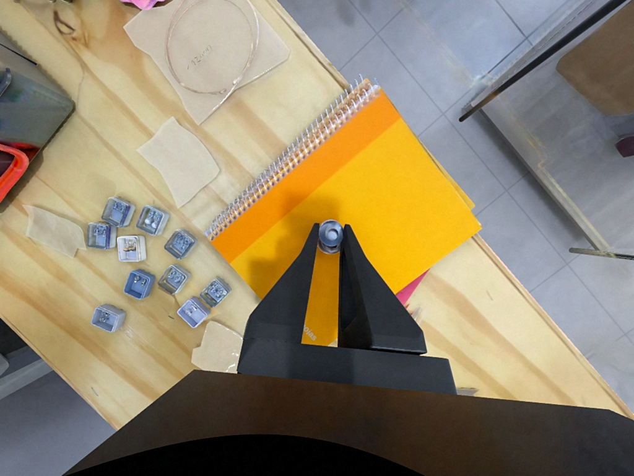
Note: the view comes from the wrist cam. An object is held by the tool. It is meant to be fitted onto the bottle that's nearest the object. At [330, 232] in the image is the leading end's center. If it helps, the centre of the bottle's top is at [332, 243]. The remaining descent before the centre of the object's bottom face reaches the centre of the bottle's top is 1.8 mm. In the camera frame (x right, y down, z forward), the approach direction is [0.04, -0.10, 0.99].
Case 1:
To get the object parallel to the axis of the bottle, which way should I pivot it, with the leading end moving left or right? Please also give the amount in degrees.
right, 2°

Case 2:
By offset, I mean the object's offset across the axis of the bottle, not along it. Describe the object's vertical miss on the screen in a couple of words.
Too far up
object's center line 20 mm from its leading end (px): [332, 234]
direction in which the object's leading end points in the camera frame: [0.01, -0.08, 1.00]
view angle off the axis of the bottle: 7°
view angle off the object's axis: 5°
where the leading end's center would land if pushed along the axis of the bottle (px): [330, 232]
